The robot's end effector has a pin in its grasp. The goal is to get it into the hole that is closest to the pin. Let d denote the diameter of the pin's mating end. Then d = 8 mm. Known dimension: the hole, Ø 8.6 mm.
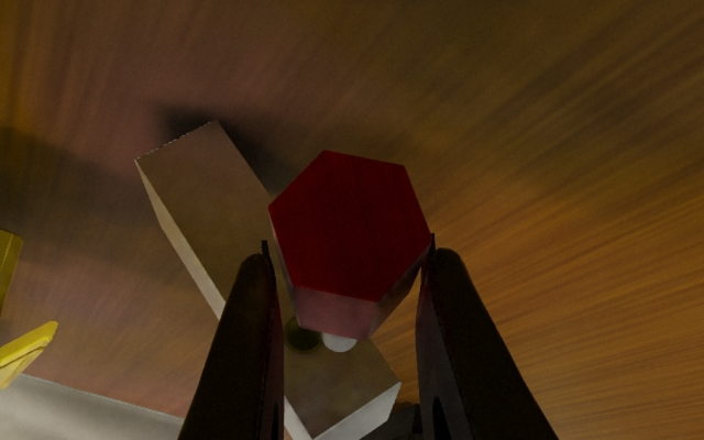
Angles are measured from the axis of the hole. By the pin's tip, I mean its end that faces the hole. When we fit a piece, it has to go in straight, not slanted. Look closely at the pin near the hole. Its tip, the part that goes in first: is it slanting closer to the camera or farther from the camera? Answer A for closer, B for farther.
B
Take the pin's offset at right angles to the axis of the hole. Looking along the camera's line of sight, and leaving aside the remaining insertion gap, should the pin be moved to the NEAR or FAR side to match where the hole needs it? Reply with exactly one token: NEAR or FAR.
FAR
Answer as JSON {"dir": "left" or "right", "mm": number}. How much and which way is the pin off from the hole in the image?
{"dir": "right", "mm": 8.2}
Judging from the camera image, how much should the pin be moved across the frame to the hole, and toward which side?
8.2 mm toward the left
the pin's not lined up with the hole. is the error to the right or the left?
to the right
